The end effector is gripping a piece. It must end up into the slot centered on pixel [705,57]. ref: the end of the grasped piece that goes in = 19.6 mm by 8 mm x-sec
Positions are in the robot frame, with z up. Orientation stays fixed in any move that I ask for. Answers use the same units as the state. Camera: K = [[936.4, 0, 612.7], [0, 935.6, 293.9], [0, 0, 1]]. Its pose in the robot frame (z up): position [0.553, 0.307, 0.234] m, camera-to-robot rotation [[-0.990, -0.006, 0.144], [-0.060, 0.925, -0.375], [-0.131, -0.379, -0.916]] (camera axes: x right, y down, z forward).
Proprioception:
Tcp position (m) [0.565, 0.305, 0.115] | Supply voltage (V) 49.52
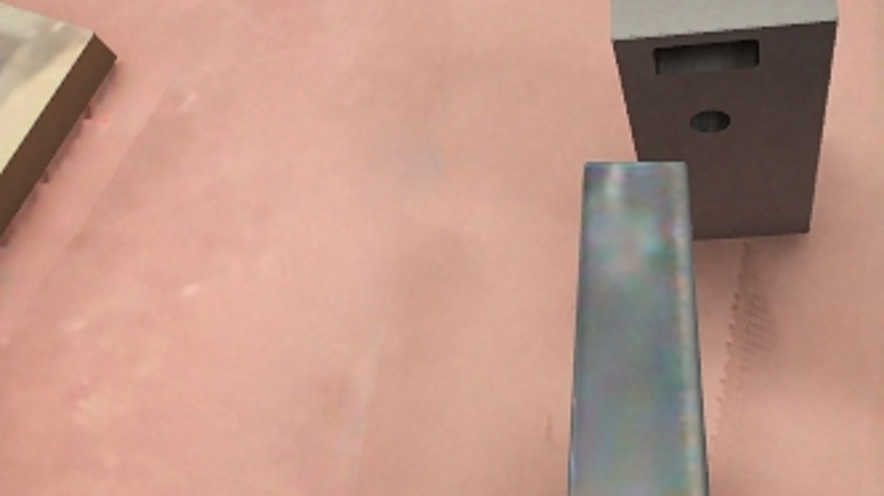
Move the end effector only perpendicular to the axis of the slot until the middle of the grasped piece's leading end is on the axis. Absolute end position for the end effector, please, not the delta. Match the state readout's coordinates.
[0.550, 0.304, 0.118]
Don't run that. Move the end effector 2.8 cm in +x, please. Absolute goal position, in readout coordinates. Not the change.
[0.593, 0.305, 0.115]
